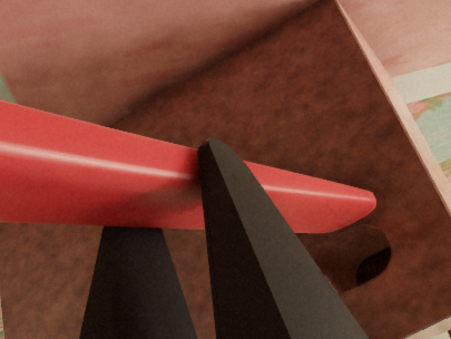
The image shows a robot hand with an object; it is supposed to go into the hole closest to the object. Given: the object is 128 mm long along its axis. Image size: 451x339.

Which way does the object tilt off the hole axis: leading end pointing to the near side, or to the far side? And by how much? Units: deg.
Near side, 1 degree

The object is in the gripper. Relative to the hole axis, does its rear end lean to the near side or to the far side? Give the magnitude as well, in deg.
Far side, 1 degree

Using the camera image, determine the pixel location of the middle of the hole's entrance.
[346, 260]

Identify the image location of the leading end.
[354, 213]

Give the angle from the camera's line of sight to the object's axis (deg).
20 degrees

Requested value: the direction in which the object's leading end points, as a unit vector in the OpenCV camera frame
[0.42, 0.30, 0.86]

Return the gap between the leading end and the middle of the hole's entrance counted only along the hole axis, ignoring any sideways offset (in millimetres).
4 mm

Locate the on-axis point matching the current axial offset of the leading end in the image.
[340, 258]

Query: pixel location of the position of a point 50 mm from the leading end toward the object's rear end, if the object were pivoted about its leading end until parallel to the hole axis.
[249, 162]

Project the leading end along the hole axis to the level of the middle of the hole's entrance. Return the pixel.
[359, 216]

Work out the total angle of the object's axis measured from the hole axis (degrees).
6 degrees
